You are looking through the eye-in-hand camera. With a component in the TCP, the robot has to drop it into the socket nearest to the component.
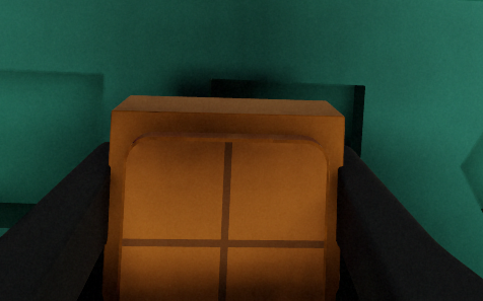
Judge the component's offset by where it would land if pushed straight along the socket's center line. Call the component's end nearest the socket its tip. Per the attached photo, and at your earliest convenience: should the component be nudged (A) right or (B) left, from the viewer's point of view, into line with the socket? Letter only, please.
A
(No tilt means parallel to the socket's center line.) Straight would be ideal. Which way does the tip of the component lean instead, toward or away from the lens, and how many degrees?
Away from the lens, 6°
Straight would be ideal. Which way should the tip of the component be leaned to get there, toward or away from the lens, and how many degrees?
Toward the lens, 6°
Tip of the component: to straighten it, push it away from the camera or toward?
Toward
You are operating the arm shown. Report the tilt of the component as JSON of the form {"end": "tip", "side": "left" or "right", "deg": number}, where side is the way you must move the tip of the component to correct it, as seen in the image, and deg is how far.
{"end": "tip", "side": "right", "deg": 2}
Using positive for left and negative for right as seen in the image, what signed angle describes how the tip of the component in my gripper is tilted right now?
2°
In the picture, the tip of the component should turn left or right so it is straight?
right
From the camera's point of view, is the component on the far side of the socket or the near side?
The near side
